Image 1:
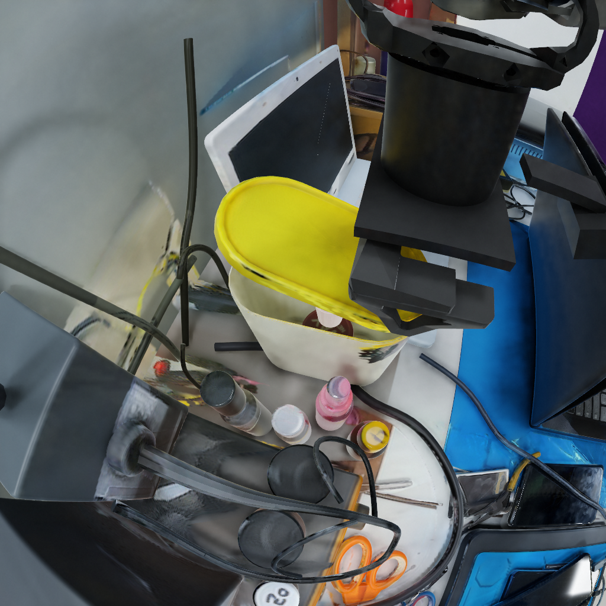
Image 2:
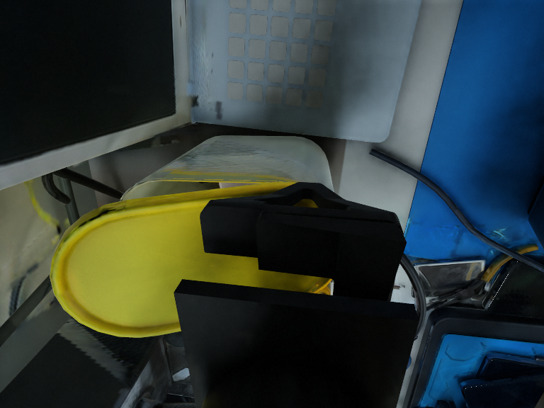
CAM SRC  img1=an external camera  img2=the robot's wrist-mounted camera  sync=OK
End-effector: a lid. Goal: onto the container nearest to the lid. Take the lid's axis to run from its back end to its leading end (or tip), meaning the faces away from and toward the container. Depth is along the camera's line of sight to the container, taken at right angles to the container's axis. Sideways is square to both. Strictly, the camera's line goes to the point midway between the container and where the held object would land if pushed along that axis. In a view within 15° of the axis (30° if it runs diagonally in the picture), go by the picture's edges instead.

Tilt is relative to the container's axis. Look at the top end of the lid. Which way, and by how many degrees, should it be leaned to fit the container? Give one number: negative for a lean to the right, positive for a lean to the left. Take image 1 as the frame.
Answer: +21°

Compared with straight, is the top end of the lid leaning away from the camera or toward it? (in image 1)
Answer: Toward

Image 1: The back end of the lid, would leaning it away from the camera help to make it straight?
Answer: Yes

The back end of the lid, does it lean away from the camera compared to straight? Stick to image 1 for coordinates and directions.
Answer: No

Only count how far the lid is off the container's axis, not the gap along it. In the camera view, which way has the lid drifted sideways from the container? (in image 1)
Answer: To the right

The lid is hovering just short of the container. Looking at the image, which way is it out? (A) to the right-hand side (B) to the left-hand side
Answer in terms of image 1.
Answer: A

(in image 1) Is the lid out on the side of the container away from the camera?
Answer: Yes

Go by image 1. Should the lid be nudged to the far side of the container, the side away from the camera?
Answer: No

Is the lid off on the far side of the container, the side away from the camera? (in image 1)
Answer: Yes
